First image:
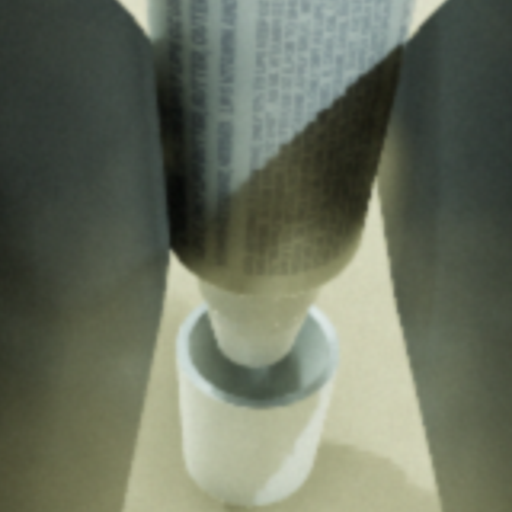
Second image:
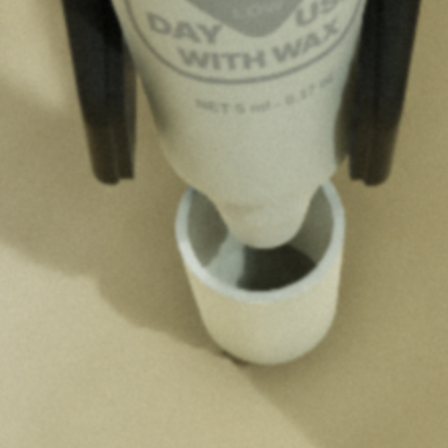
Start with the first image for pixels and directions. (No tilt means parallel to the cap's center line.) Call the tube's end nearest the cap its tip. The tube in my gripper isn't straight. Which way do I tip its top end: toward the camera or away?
Away from the camera.
